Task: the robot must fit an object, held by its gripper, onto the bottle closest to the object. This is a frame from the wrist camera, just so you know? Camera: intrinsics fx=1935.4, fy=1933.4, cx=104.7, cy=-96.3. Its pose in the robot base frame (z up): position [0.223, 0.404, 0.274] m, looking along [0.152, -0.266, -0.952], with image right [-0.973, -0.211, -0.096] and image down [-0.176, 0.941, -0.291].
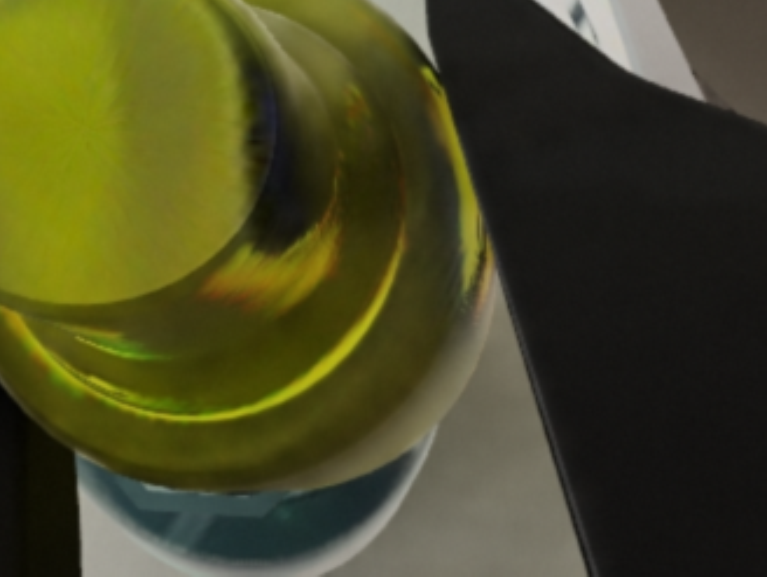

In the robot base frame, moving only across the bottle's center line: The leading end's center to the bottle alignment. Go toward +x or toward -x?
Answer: +x
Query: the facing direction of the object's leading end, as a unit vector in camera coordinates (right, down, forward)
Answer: [0.24, 0.27, 0.93]
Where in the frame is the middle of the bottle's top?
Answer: (208, 362)
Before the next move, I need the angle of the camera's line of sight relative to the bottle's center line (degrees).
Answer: 4.4°
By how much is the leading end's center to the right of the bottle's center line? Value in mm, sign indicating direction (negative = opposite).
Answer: 5
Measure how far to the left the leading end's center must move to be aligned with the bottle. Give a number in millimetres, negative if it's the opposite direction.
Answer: 5
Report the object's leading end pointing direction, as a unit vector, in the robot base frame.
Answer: [-0.14, -0.04, -0.99]
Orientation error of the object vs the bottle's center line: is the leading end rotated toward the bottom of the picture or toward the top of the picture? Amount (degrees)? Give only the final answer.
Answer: up, 0.9°
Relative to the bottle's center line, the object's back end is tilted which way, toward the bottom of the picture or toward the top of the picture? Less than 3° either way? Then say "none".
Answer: none
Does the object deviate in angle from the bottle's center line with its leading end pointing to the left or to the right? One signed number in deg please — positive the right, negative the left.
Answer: 8.2
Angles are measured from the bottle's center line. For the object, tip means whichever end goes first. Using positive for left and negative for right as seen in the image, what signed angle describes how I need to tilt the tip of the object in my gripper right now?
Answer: 8.2°
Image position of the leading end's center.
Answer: (269, 254)
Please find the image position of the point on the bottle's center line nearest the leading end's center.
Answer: (189, 335)
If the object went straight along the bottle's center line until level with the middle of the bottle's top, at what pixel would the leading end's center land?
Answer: (275, 295)
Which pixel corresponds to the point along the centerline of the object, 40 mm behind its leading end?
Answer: (127, 164)
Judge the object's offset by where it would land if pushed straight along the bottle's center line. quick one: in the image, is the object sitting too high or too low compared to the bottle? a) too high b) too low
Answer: a
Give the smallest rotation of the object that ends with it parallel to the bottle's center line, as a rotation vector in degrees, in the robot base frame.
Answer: [3, -8, 0]
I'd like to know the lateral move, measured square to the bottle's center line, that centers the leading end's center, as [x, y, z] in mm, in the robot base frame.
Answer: [4.0, 6.0, 0.0]
